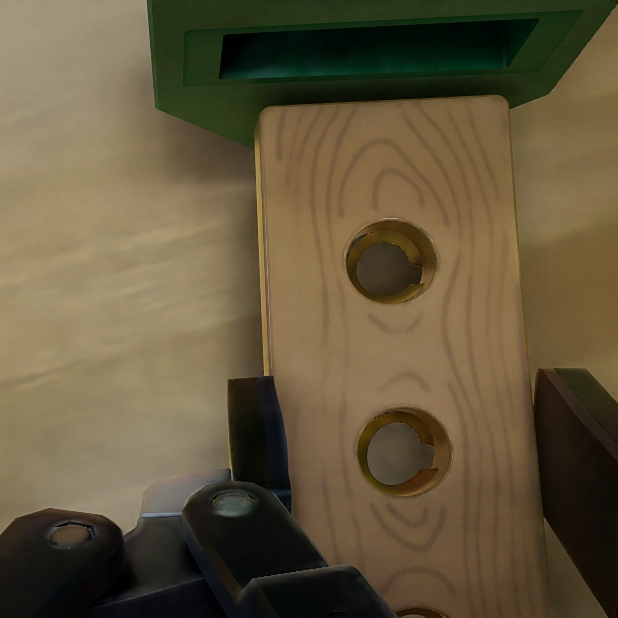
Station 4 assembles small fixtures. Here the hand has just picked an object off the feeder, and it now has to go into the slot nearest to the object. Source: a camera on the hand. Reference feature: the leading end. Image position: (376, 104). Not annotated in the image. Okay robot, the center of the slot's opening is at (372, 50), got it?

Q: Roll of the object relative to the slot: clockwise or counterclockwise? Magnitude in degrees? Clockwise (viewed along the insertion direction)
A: 1° counterclockwise
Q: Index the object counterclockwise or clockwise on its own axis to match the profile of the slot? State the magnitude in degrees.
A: 1° clockwise
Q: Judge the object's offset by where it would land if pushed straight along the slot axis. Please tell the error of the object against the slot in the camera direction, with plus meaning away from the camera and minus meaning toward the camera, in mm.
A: +15.9 mm
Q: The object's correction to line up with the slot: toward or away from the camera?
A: Toward
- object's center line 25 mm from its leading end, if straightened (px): (388, 249)
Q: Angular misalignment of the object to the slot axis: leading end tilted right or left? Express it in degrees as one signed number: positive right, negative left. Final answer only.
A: 1
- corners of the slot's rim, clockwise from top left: (222, 30), (540, 18), (508, 68), (219, 79)
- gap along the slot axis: 2.1 mm
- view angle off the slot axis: 65°
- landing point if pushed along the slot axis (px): (376, 92)
